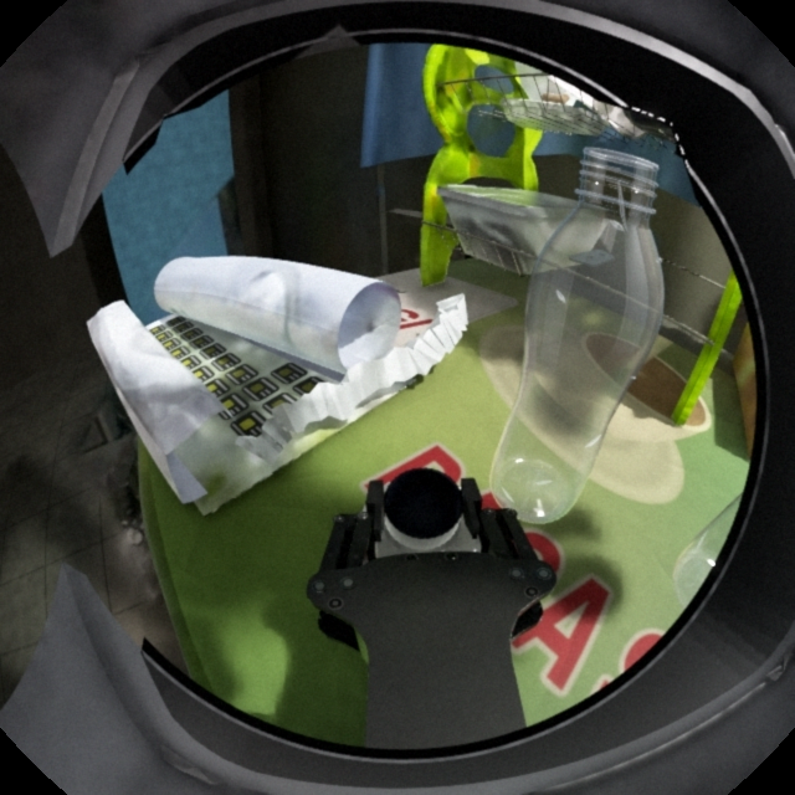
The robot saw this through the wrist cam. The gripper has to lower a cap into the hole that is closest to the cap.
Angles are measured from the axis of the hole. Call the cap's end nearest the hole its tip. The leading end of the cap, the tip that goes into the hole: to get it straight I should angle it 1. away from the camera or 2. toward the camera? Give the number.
2
